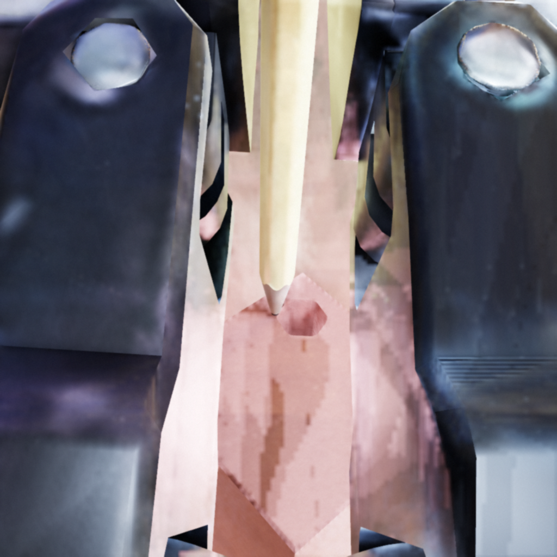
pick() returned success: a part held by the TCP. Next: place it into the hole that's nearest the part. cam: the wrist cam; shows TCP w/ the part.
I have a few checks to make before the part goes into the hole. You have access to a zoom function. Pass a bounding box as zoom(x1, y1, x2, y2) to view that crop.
zoom(180, 200, 370, 390)
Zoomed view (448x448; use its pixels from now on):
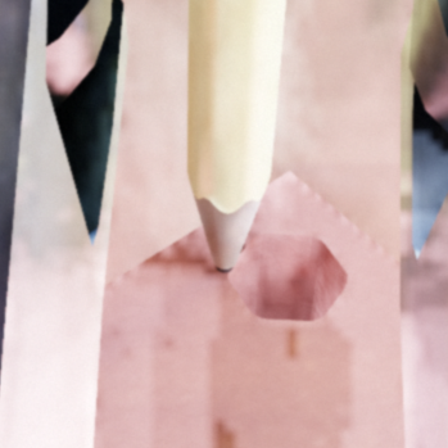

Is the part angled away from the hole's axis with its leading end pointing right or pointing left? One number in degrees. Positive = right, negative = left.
0

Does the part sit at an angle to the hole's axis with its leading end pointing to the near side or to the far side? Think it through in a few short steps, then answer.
Leading end at (224, 267)
30 mm back along its center line: (233, 81)
If it were straight, that would be at (240, 38)
The difference has a component of 39.5 px to the near side
At about 8.08 px/mm, that's 39.5 / 8.08 = 4.9 mm
Its back end leans asin(4.9 / 30) = 9° that way, so its leading end points to the far side
So: far side
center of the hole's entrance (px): (287, 276)
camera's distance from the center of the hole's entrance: 15.0 cm
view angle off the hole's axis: 40°
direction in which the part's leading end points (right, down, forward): [-0.03, 0.56, 0.83]
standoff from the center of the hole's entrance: 1.0 mm
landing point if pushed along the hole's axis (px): (224, 273)
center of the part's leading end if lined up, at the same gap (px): (288, 269)
